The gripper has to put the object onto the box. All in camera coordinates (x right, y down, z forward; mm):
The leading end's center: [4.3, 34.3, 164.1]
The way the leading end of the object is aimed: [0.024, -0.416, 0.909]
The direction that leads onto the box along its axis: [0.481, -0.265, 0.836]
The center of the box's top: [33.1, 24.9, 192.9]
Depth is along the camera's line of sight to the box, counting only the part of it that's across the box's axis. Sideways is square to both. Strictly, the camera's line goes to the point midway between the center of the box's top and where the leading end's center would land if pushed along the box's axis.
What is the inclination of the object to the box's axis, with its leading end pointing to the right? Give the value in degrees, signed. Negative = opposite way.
-26.0

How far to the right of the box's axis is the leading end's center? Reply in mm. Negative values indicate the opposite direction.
-8.4

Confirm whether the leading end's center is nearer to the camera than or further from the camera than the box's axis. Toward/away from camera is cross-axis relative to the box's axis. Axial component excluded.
Further
